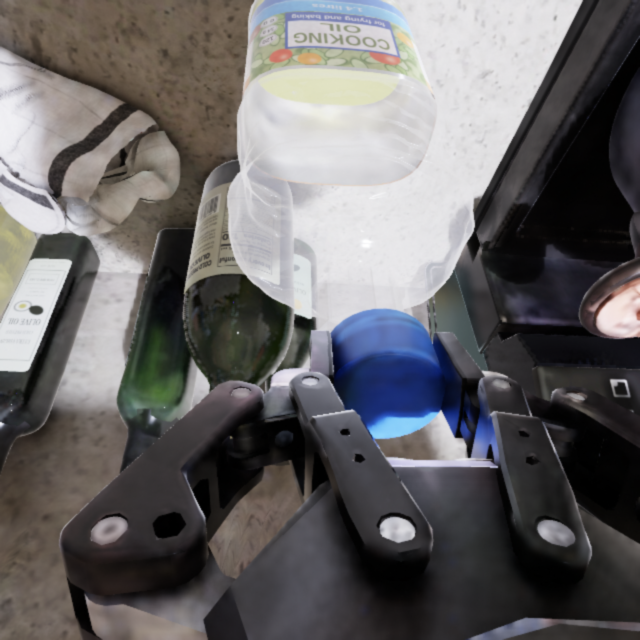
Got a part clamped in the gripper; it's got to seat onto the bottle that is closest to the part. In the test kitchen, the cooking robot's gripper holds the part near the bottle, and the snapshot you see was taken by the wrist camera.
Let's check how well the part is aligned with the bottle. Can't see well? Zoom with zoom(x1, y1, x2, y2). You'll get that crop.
zoom(240, 250, 470, 480)
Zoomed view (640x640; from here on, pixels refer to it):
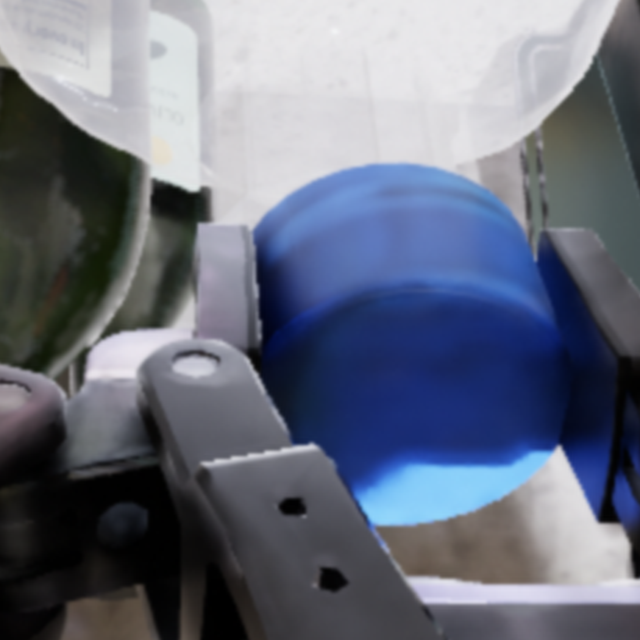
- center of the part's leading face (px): x=380, y=282
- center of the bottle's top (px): x=337, y=242
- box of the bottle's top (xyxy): [213, 168, 461, 306]
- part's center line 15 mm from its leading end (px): x=394, y=354
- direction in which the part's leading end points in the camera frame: [-0.02, -0.58, 0.82]
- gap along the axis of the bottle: 7.2 mm
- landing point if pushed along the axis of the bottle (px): x=375, y=239
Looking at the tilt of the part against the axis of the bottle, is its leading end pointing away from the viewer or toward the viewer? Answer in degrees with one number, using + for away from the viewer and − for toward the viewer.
19
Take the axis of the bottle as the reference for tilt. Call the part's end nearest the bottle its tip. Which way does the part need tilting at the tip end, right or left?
Right
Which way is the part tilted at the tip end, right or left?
Left
